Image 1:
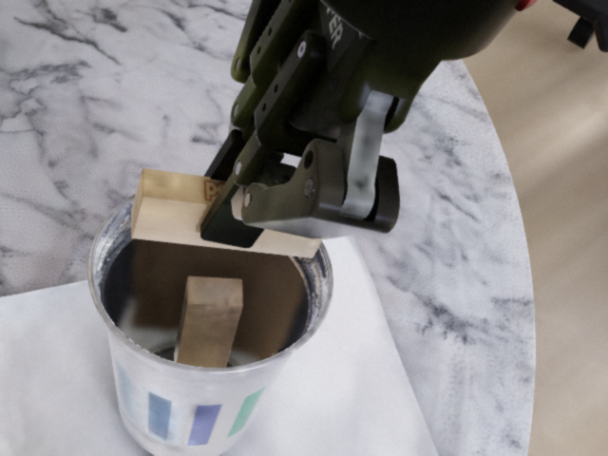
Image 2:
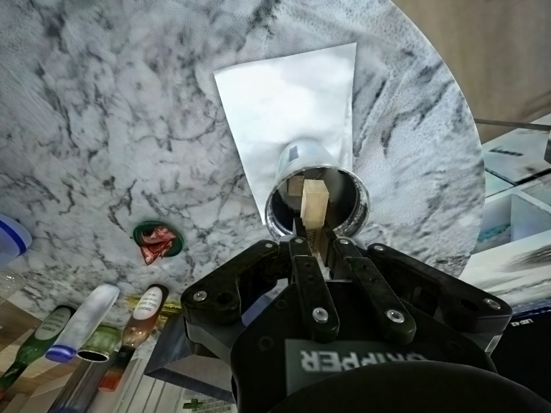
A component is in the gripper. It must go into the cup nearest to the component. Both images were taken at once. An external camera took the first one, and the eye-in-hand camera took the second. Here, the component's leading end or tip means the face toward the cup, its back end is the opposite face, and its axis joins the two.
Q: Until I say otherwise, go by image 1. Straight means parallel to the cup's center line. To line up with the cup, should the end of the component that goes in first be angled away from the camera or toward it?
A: away

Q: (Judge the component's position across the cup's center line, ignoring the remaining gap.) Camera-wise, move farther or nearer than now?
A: Nearer

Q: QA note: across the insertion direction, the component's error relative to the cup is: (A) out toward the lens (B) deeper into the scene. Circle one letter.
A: B

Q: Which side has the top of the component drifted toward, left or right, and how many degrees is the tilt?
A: Right, 6°

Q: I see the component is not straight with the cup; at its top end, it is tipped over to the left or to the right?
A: It is tipped to the right.

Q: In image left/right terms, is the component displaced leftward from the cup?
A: No

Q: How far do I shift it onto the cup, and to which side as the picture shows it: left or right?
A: 0.9 mm to the left

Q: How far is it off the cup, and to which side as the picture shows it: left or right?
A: 0.9 mm to the right
